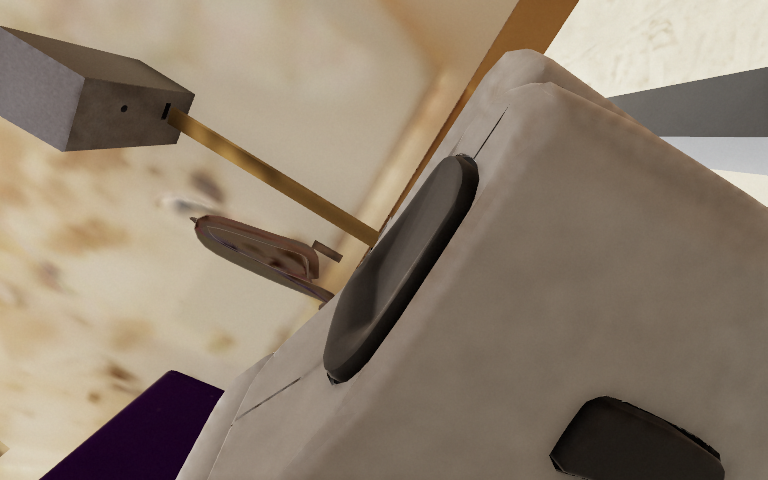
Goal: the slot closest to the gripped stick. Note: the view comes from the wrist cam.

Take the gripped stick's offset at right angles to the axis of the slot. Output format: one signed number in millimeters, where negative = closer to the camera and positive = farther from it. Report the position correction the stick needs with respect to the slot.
3.2
